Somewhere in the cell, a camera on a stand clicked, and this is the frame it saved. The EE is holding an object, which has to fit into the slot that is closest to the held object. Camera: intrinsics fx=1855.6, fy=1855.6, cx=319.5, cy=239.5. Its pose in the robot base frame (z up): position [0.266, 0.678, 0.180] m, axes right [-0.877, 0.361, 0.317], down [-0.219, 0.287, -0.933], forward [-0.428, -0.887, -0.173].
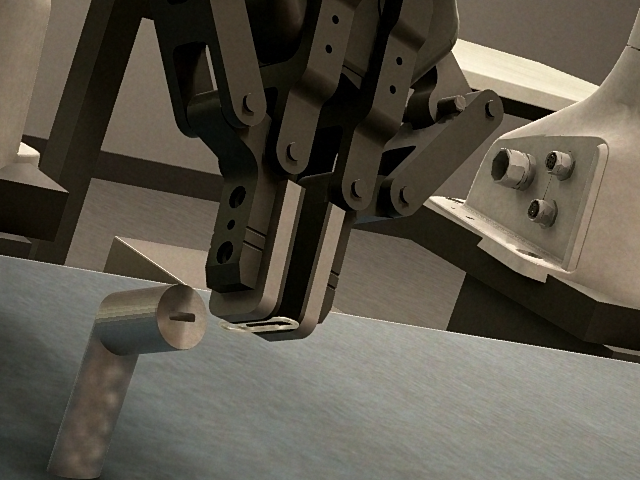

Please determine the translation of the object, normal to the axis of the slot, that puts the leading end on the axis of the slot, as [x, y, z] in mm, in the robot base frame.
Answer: [5.2, 0.1, 3.1]
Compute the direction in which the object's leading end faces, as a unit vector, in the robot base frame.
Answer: [0.27, -0.86, -0.43]
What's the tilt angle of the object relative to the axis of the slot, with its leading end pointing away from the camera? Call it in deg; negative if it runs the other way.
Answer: 1
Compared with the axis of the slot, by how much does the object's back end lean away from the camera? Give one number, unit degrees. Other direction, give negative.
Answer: -1
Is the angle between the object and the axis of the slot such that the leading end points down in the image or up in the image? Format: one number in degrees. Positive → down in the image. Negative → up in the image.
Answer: 0
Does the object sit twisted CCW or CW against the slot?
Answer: It sits twisted 15° CW.
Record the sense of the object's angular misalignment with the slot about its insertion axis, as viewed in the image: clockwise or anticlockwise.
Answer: clockwise
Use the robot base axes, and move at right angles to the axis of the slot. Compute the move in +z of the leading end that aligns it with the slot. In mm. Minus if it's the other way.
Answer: 3.1
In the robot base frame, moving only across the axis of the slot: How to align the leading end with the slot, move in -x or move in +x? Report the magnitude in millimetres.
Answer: 5.2 mm +x
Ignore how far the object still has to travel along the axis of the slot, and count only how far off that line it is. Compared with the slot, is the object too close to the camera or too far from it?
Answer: Too far
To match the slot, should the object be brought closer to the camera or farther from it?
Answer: Closer
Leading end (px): [223, 327]
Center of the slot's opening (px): [182, 316]
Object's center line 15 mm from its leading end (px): [259, 324]
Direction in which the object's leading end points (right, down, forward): [-0.69, 0.09, 0.72]
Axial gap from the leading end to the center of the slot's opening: 11.7 mm
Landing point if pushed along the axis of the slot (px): [195, 330]
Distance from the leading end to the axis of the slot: 6.0 mm
